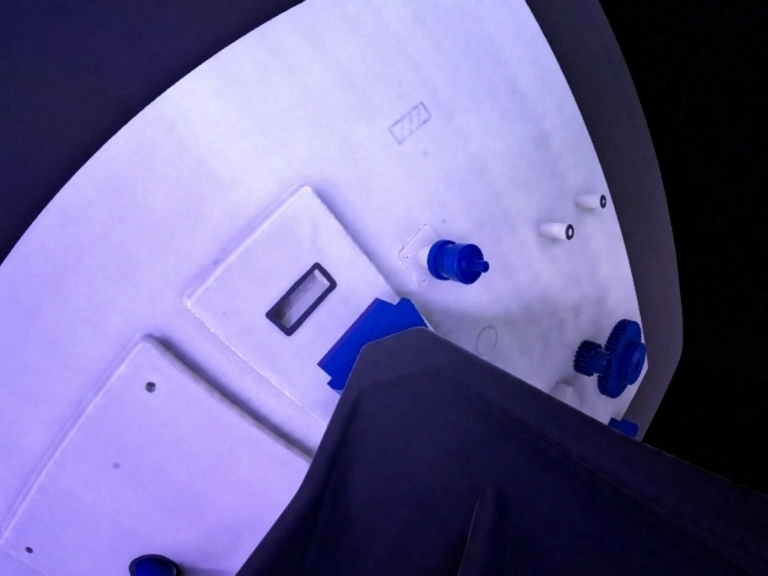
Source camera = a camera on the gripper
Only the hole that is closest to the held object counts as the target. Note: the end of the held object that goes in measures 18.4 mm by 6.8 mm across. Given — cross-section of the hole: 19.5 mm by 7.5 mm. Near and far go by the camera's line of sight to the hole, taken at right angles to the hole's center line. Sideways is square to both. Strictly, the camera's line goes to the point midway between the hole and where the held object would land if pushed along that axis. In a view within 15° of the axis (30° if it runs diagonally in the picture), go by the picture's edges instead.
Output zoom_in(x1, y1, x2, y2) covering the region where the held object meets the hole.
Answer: zoom_in(210, 220, 420, 430)
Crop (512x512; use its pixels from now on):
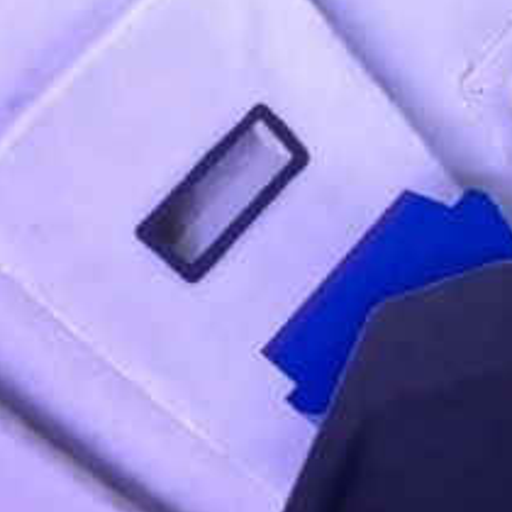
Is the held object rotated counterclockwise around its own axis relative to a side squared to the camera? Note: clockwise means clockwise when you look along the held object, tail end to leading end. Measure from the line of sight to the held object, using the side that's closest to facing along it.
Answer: no
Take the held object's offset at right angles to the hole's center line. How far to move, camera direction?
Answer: 2.4 mm away from the camera.
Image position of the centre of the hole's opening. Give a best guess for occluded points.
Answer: (226, 193)
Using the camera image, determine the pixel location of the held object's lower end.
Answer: (357, 293)
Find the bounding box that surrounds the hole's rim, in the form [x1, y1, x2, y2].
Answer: [152, 116, 297, 268]
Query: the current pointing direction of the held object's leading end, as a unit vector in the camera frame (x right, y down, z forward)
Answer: [-0.53, -0.18, 0.83]
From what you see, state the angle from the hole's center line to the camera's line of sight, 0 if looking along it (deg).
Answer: 23 degrees
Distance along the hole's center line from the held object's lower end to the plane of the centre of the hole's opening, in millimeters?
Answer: 41.7 mm
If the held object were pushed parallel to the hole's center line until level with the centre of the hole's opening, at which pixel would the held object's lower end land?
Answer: (203, 195)
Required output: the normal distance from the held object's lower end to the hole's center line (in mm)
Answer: 2.9 mm
